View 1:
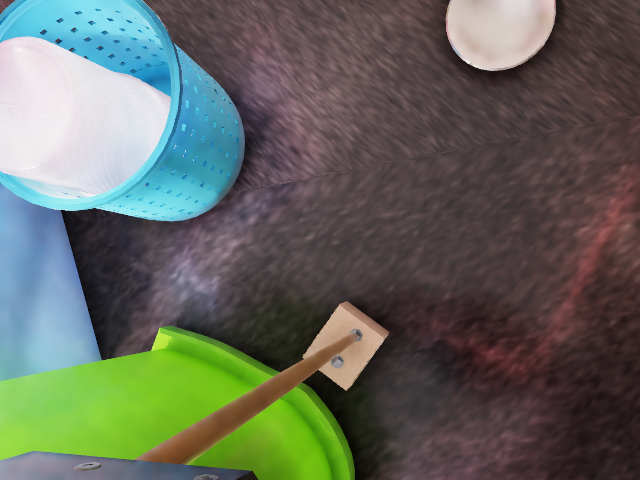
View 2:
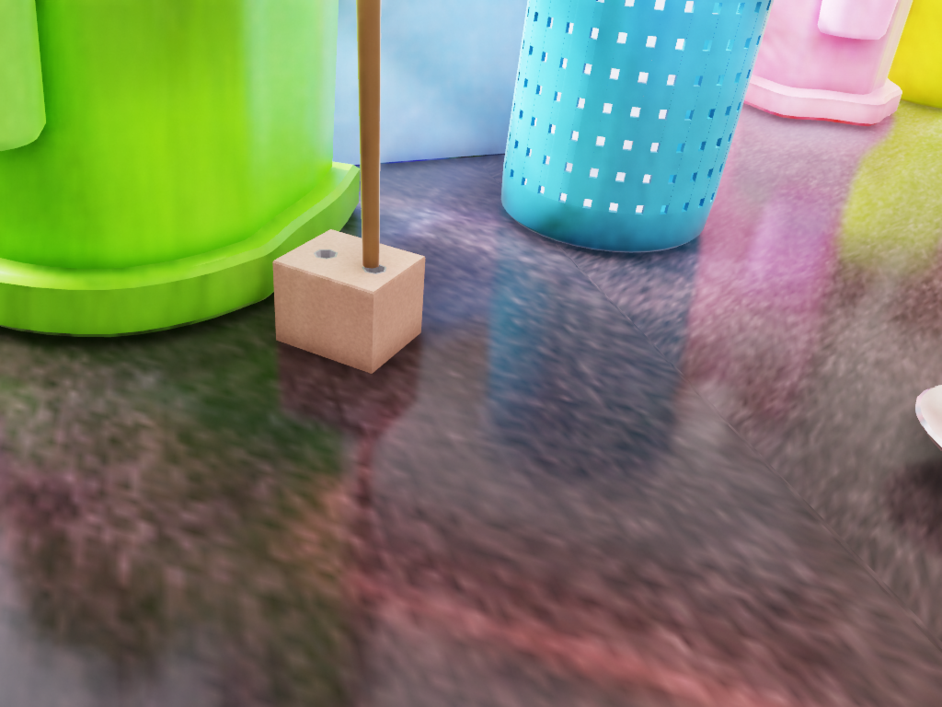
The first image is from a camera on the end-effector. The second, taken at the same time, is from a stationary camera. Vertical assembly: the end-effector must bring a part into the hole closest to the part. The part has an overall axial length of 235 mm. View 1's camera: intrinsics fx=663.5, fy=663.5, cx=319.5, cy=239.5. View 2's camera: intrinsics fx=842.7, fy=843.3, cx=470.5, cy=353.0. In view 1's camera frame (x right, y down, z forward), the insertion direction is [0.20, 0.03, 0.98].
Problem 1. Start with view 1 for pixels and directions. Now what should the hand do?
Tilt the part's rear end 4° right, pivoting on its leading end. Move the part 1 mm right and 1 mm toward the top of the picture. Then push it straight in.
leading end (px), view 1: (353, 337)
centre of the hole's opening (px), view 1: (355, 335)
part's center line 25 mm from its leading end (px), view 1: (340, 345)
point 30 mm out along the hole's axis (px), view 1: (345, 343)
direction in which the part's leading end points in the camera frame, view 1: [0.26, 0.00, 0.97]
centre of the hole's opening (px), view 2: (374, 268)
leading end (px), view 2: (371, 265)
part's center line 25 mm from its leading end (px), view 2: (370, 172)
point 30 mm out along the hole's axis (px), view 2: (377, 158)
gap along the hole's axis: 0 mm
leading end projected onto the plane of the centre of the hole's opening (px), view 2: (371, 266)
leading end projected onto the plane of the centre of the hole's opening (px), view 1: (353, 336)
